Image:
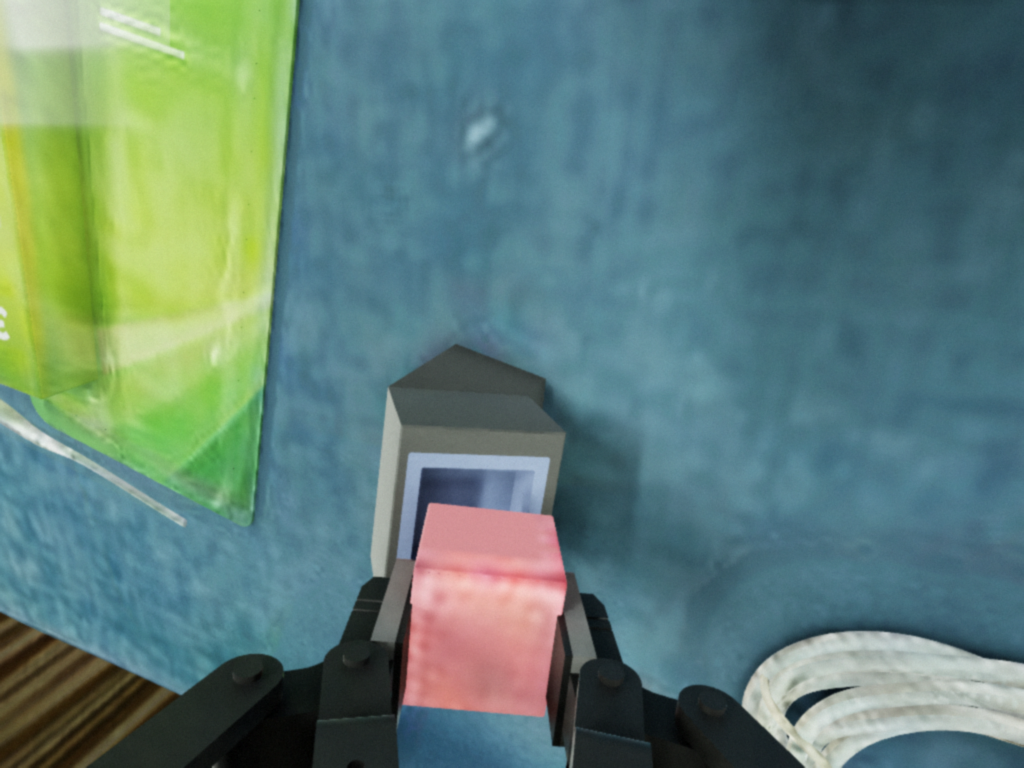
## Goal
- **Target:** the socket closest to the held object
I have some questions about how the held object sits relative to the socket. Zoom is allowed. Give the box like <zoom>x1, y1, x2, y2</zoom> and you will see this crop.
<zoom>290, 380, 620, 710</zoom>
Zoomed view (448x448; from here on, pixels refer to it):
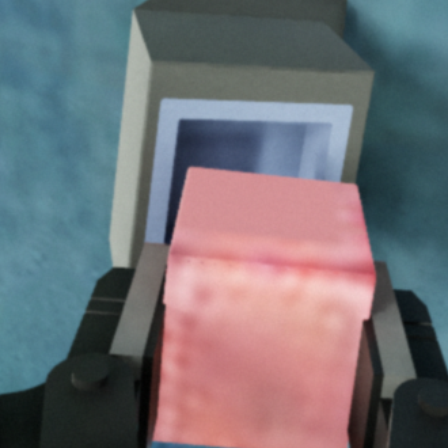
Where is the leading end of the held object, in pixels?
(262, 254)
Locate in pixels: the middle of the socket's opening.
(246, 196)
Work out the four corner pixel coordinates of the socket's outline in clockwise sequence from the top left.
(178, 118), (332, 122), (308, 266), (160, 271)
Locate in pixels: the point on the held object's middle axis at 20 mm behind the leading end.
(261, 311)
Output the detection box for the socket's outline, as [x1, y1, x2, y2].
[160, 118, 332, 271]
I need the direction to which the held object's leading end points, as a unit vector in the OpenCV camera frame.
[-0.03, -0.25, 0.97]
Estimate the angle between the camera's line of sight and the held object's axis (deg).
31
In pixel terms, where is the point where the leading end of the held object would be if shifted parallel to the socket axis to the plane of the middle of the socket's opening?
(241, 204)
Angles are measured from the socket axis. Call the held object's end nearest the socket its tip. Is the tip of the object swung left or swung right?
It's swung right.
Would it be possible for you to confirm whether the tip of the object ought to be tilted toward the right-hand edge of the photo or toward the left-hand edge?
It ought to be tilted toward the left-hand edge.
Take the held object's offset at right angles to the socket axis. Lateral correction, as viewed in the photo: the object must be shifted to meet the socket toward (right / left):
Right
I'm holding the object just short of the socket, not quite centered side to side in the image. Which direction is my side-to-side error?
Leftward.
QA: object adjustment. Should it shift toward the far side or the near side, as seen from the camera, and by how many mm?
Near side, 1 mm
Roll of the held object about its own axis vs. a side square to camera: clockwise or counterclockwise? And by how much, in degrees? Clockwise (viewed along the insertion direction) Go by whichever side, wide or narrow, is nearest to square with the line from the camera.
6° clockwise
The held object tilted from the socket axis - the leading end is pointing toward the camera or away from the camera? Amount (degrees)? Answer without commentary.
7° away
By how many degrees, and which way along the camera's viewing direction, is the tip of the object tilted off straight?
7° away from the camera
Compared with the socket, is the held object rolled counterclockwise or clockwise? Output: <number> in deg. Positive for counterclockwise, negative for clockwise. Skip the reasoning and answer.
1
